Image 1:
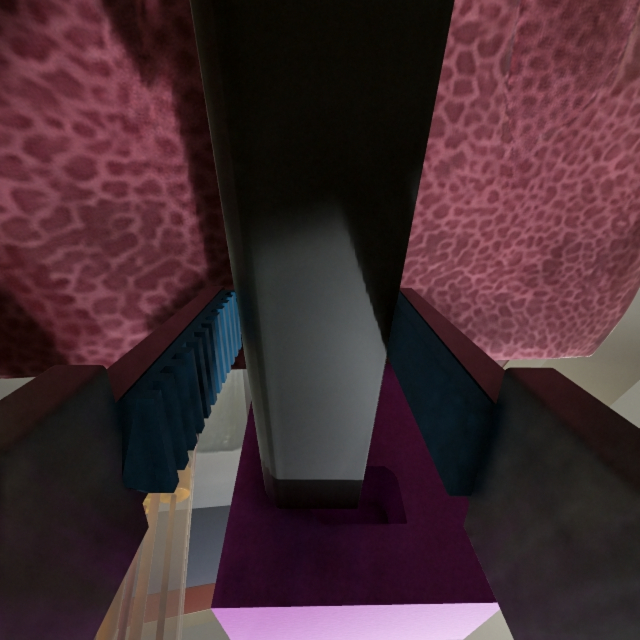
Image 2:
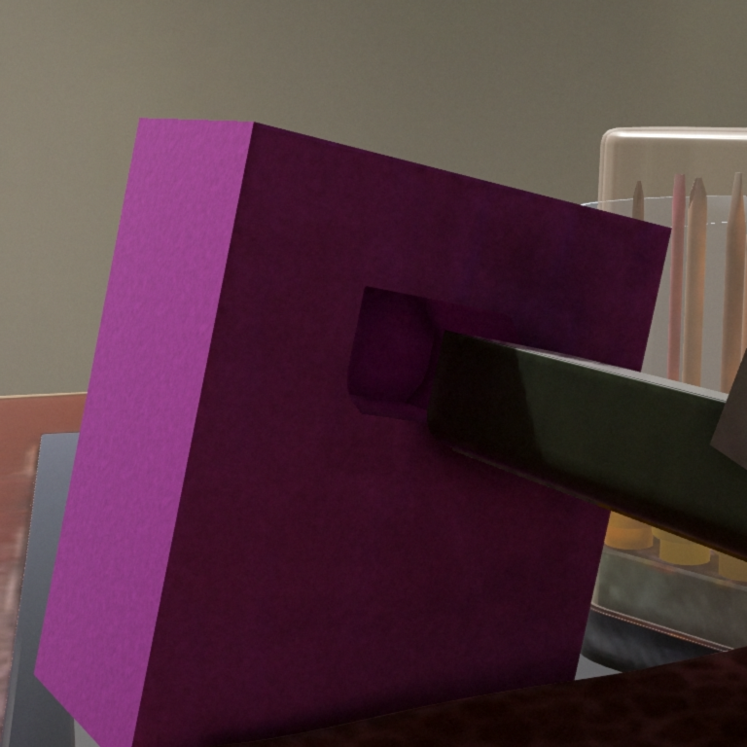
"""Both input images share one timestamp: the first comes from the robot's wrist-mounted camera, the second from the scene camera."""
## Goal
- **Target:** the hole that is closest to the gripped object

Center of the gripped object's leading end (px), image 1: (311, 482)
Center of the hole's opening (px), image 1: (353, 493)
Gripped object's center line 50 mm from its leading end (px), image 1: (311, 410)
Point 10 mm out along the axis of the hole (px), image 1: (355, 481)
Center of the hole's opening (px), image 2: (440, 363)
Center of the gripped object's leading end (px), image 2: (510, 399)
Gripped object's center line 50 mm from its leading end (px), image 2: (672, 449)
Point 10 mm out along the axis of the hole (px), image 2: (467, 371)
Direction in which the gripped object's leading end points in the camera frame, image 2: [-0.50, -0.16, 0.85]
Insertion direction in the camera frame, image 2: [-0.50, -0.16, 0.85]
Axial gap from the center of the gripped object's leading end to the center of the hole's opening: 0 mm
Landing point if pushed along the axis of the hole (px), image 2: (509, 399)
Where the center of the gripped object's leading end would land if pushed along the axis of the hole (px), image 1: (311, 482)
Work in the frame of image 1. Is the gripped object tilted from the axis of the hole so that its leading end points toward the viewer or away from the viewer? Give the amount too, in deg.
0 degrees
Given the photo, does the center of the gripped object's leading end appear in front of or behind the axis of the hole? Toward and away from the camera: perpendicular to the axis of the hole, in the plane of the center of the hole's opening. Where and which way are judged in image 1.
Behind
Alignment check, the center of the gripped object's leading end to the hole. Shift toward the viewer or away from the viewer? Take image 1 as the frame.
Toward
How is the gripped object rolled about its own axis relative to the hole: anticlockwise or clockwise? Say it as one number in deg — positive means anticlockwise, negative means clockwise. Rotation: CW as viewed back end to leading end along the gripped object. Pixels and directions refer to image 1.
-1
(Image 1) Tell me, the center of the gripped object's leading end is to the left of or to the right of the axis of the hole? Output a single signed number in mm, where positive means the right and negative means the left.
-19
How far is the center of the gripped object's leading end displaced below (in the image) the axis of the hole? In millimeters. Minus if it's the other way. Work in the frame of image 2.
3
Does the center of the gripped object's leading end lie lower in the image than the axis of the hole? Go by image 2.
Yes
